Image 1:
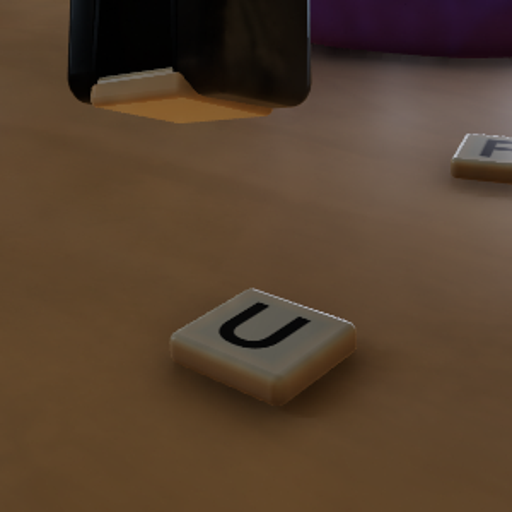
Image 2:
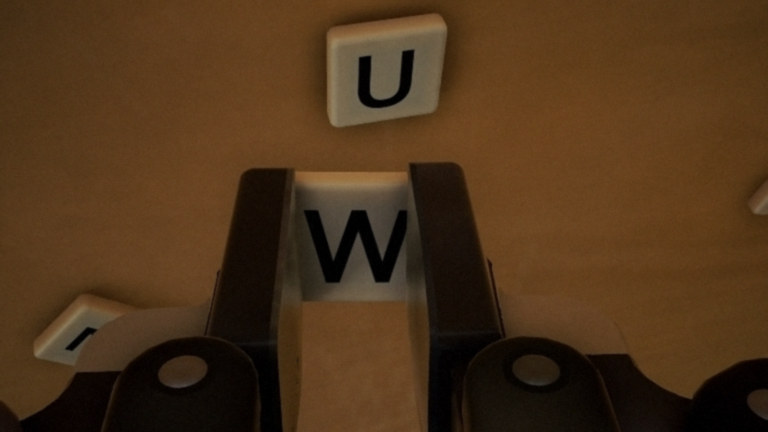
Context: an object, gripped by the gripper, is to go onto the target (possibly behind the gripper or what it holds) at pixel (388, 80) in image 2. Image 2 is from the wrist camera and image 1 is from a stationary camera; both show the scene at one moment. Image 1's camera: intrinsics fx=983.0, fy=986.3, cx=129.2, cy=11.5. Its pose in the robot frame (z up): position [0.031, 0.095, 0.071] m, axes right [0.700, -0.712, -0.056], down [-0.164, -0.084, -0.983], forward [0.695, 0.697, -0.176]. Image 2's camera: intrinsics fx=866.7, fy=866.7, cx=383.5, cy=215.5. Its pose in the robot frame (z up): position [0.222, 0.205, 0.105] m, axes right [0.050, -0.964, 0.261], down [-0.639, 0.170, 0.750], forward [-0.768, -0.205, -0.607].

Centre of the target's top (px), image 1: (263, 328)
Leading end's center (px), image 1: (181, 111)
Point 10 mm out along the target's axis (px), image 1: (260, 258)
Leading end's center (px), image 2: (355, 230)
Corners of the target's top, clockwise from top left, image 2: (331, 41), (451, 25), (438, 114), (330, 131)
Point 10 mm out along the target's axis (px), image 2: (405, 123)
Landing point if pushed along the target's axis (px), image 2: (311, 93)
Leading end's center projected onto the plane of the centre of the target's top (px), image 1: (190, 302)
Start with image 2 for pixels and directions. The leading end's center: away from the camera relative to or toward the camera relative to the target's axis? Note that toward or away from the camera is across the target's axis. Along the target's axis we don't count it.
Toward
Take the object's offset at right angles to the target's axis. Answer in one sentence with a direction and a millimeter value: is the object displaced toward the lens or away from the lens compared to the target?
It is displaced 2.9 mm toward the lens.
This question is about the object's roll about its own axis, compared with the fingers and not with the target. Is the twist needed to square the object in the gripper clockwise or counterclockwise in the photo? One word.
counterclockwise
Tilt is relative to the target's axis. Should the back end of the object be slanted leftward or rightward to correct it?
It should be slanted rightward.
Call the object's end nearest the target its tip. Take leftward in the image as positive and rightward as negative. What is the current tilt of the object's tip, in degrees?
-6°
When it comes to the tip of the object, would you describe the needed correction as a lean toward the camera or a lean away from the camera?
Toward
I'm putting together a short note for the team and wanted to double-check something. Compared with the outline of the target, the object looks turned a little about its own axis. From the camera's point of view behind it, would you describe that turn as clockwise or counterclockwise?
Clockwise
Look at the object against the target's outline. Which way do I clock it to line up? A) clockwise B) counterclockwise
B
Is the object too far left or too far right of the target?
left
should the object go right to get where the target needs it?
yes
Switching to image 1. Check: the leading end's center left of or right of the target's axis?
Left
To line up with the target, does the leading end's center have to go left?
No
